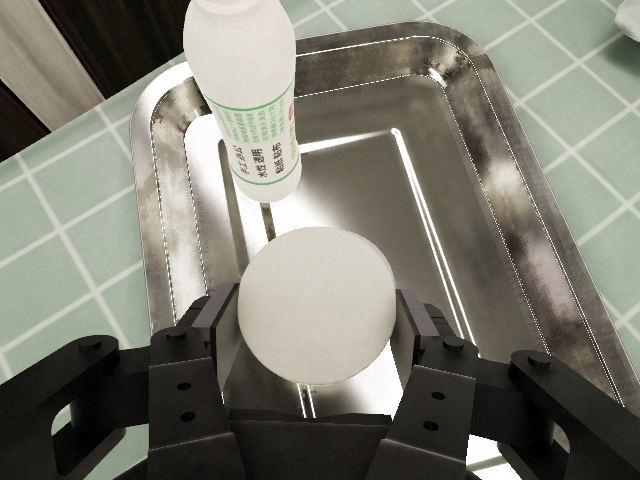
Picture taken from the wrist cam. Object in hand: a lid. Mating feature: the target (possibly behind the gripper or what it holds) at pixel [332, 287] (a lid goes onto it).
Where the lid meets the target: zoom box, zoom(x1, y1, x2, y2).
zoom(170, 190, 450, 470)
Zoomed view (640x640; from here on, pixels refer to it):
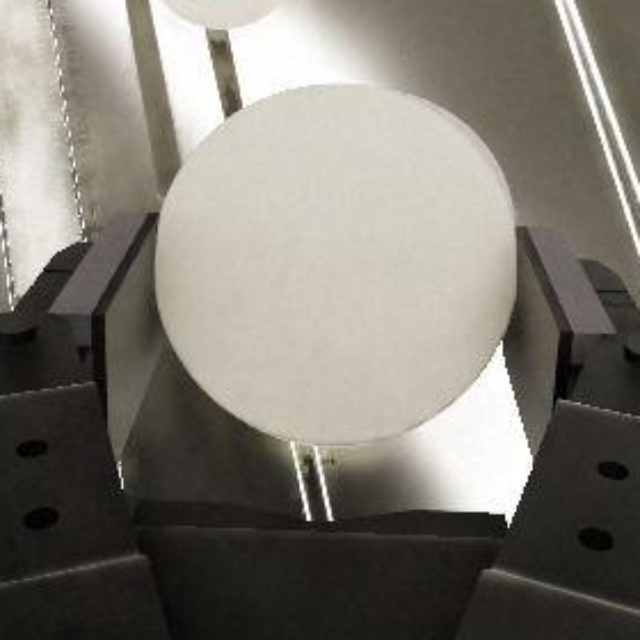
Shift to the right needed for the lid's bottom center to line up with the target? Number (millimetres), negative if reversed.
6
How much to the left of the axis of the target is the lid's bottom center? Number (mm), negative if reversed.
6
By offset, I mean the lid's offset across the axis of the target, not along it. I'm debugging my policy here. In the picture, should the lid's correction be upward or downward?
Upward
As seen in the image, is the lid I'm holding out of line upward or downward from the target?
downward
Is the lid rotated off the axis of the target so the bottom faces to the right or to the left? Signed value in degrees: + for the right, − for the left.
0
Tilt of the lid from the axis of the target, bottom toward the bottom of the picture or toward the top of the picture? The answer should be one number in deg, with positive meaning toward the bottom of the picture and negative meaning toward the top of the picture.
-1
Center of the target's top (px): [371, 222]
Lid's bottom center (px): [336, 268]
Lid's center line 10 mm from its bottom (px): [335, 254]
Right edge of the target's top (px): [516, 222]
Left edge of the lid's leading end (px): [164, 267]
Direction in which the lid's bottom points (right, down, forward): [0.00, 0.33, 0.94]
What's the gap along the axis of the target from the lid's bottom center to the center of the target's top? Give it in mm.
Unclear from nearly end-on: roughly 0 to 8 mm. A side view would help.
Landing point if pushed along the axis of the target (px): [336, 269]
